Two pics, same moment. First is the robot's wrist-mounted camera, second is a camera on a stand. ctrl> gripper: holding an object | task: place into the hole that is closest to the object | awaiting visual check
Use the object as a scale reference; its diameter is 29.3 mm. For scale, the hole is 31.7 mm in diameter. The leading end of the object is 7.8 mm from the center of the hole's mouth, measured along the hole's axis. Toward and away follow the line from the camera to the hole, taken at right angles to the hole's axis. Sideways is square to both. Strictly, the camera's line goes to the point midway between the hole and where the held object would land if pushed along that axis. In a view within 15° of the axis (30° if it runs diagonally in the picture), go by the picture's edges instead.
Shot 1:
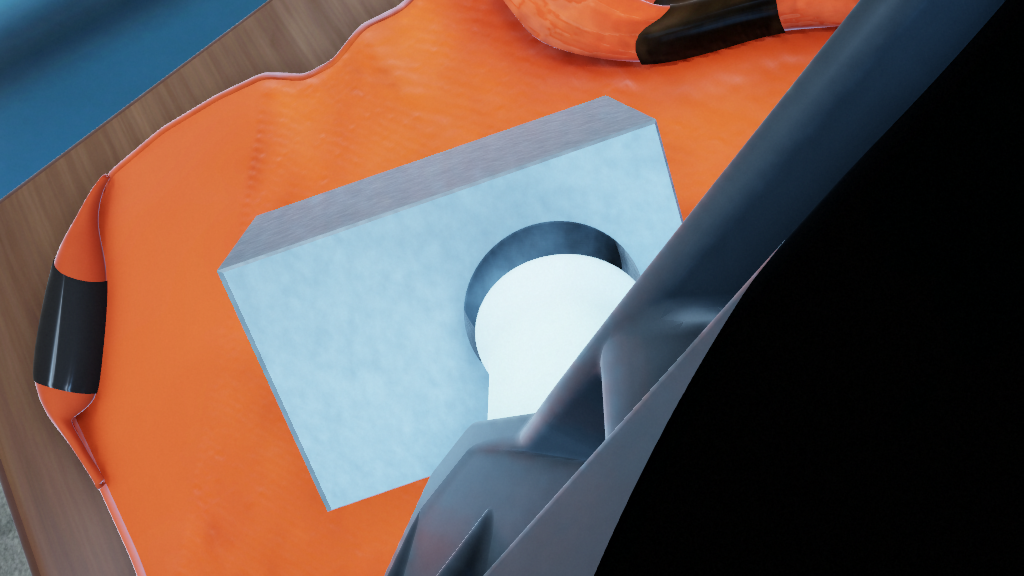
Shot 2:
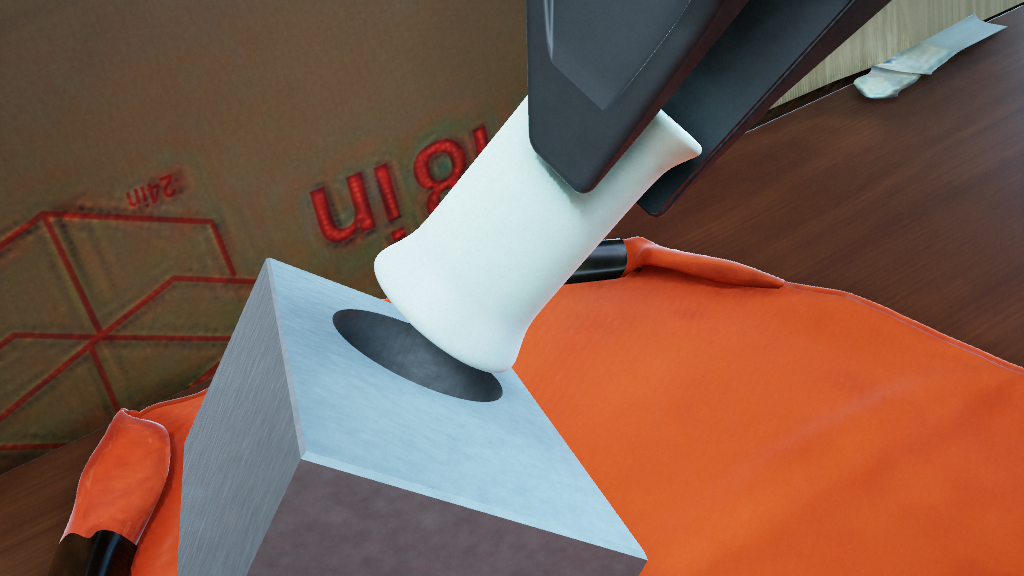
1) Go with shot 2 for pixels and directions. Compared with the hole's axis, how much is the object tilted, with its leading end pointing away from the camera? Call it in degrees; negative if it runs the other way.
6
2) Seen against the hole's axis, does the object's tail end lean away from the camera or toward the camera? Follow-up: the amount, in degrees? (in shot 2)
Toward, 6 deg
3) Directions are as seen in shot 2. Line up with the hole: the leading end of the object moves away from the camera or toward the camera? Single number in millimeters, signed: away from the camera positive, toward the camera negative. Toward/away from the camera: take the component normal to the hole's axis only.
-0.3
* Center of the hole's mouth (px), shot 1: (555, 310)
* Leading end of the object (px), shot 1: (564, 329)
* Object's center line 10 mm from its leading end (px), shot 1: (567, 365)
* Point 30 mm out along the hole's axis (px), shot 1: (588, 379)
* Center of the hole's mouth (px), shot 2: (419, 353)
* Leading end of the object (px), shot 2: (441, 314)
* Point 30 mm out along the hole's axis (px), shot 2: (495, 195)
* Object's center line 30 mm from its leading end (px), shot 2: (555, 180)
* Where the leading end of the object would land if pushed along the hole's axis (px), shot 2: (422, 354)
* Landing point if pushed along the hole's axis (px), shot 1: (556, 313)
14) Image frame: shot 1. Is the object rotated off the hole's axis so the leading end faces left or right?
Right
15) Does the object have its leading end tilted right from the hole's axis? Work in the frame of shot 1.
Yes
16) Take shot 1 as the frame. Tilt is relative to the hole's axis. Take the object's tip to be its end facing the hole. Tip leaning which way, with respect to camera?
Toward the camera.
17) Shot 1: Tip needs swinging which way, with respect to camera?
Away from the camera.
